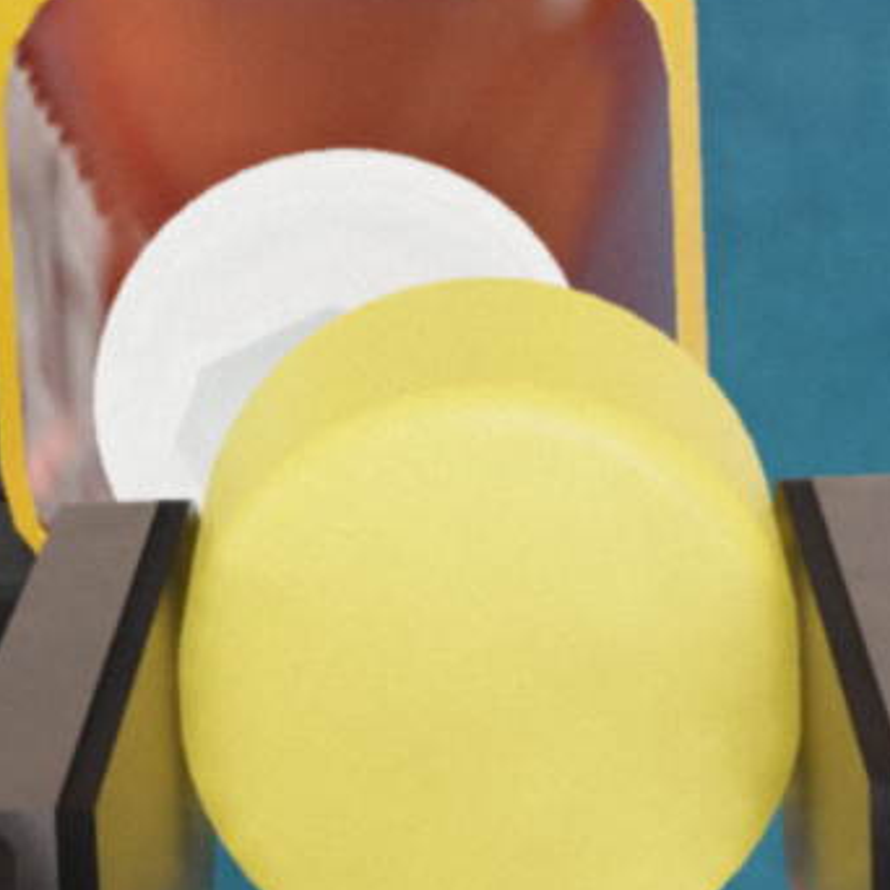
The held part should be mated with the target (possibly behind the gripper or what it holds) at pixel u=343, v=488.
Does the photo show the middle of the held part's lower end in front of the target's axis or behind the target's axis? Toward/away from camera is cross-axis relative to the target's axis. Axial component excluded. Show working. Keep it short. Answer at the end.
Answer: Leading end at (486, 555), target at (343, 488)
Gap along the axis ≈ 19.3 mm
Pushed straight on, it lands at (474, 435)
Its miss has a component of 46.9 px toward the viewer
Scale that way ≈ 16.17 px/mm
Offset = 46.9 / 16.17 = 2.9 mm
Answer: in front
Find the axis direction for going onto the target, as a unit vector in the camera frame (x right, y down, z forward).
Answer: [-0.04, -0.10, 0.99]
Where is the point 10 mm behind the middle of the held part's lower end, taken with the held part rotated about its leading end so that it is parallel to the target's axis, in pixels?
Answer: (494, 629)
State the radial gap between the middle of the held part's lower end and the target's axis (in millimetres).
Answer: 8.5
